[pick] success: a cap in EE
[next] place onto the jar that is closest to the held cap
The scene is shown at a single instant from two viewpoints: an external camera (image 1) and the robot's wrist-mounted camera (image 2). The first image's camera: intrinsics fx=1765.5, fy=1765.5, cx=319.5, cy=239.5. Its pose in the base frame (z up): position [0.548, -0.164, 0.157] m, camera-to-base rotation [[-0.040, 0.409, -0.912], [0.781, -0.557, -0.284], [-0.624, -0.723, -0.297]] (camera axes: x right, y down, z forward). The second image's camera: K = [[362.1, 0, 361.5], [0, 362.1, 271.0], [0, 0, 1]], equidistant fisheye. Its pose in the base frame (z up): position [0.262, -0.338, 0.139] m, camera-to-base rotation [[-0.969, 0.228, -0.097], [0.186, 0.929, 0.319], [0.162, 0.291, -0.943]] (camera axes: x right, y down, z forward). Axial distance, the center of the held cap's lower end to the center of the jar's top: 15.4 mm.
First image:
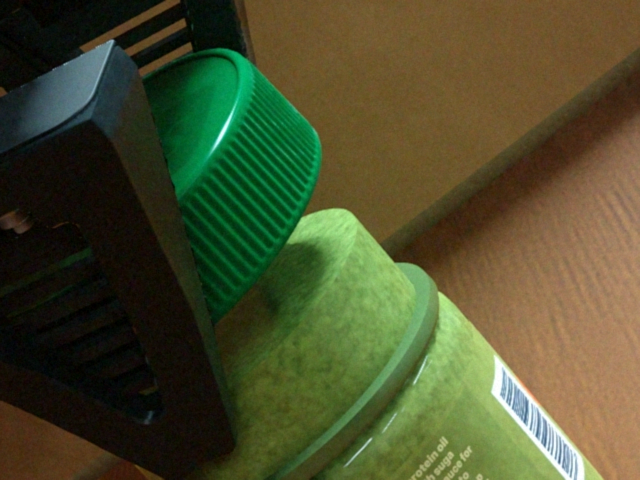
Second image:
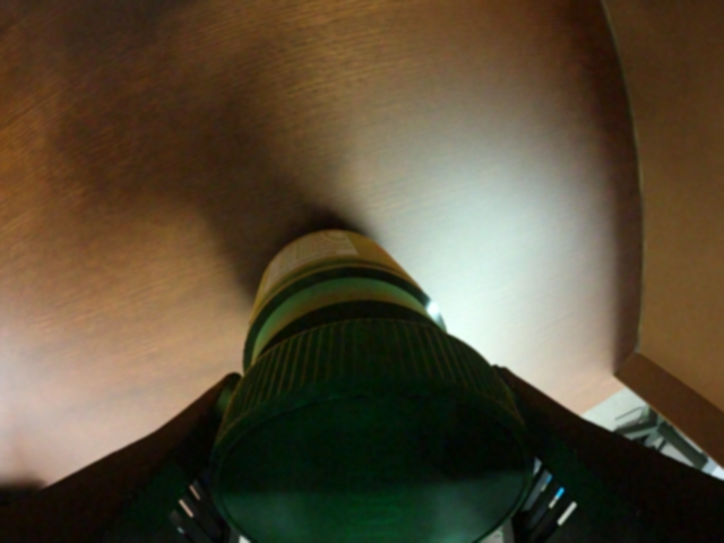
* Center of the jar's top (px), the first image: (227, 320)
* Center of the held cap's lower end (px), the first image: (175, 256)
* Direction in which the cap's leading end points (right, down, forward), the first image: [0.62, 0.66, 0.42]
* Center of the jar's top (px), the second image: (358, 403)
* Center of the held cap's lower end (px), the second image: (369, 443)
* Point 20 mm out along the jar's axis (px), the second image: (372, 455)
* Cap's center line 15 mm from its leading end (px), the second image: (373, 493)
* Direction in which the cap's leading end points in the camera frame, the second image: [-0.03, -0.32, 0.95]
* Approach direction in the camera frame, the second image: [-0.16, -0.29, 0.94]
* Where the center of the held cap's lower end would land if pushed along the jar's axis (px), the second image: (359, 405)
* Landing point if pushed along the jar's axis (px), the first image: (230, 317)

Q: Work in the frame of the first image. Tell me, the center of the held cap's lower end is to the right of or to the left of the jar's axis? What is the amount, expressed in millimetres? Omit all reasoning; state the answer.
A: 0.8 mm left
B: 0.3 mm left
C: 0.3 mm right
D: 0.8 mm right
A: D

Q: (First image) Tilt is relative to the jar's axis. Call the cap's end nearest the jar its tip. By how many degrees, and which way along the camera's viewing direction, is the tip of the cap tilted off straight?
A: 7° away from the camera

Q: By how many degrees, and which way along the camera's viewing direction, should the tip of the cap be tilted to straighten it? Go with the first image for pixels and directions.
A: 7° toward the camera
